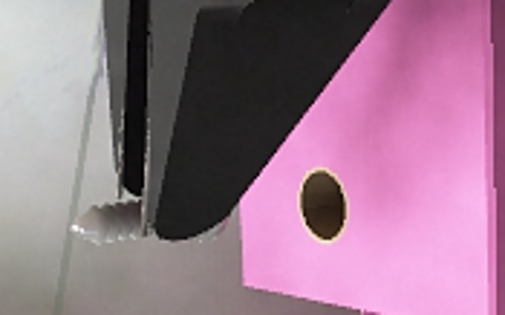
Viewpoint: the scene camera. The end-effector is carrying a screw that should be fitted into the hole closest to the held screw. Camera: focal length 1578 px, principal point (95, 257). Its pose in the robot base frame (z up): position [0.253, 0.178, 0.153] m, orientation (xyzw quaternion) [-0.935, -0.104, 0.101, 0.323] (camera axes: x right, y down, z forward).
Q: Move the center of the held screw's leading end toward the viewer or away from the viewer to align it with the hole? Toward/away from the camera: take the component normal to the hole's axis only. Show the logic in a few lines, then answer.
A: Leading end at (216, 206), hole at (322, 205)
Gap along the axis ≈ 15.7 mm
Pushed straight in, it lands at (348, 186)
Its miss has a component of 28.5 px toward the viewer
Scale that way ≈ 6.65 px/mm
Offset = 28.5 / 6.65 = 4.3 mm
Final answer: Away
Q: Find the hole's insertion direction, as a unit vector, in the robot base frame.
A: [0.66, 0.63, -0.41]
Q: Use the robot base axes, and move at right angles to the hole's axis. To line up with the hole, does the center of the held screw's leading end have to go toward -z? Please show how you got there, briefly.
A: Move toward the bottom of the picture ≈ 1.5 mm, along [0.27, -0.71, -0.65]
Move away from the viewer ≈ 4.3 mm, along [-0.70, 0.32, -0.64]
z: 1.5 × -0.65 + 4.3 × -0.64 = -3.7 mm
Final answer: Yes
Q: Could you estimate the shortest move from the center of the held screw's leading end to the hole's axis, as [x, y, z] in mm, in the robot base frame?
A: [-2.6, 0.3, -3.7]
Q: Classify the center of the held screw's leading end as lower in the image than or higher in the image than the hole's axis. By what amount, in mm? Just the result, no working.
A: Higher, 1.5 mm
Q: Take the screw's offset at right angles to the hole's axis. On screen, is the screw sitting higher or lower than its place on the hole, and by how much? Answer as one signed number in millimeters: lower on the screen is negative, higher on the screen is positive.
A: +1.5 mm
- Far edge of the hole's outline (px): (301, 208)
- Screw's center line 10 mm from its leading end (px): (124, 220)
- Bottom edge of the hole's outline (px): (328, 240)
